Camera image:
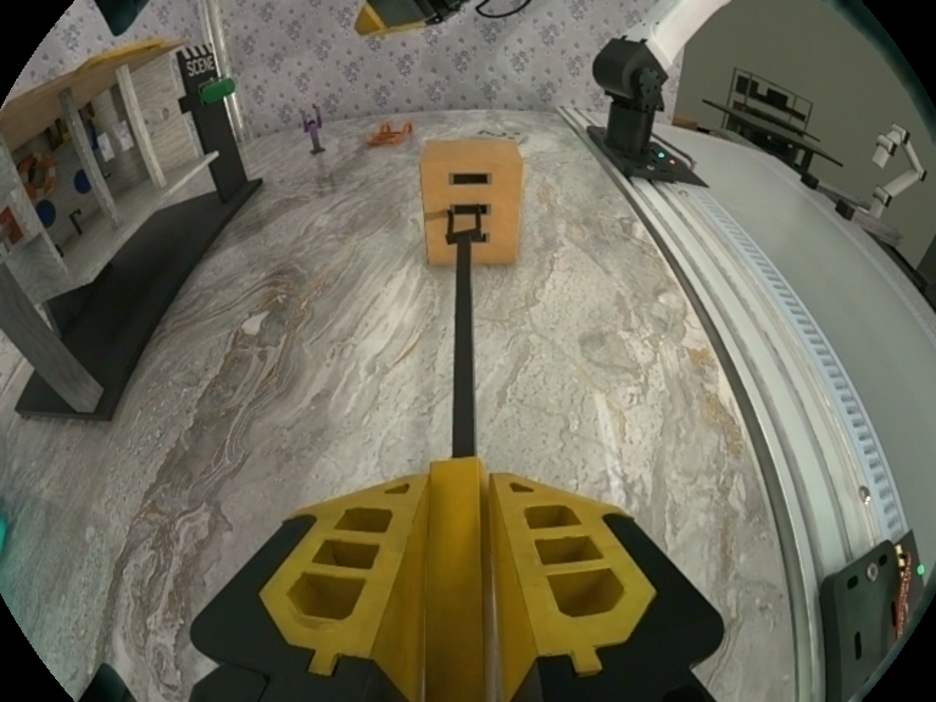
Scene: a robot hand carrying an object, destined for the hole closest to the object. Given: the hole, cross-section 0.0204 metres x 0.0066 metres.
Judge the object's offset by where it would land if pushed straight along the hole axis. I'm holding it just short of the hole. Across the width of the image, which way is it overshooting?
To the left.

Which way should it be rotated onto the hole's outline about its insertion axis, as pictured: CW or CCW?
CW

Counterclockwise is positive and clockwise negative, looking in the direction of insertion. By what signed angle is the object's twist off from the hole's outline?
+12°

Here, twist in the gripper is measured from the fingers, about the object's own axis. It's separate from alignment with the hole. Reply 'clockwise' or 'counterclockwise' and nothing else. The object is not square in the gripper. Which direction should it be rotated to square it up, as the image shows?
clockwise

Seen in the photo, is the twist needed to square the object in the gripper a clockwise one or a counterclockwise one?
It's a clockwise twist.

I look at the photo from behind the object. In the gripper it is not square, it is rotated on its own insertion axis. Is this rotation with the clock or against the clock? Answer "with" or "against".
against
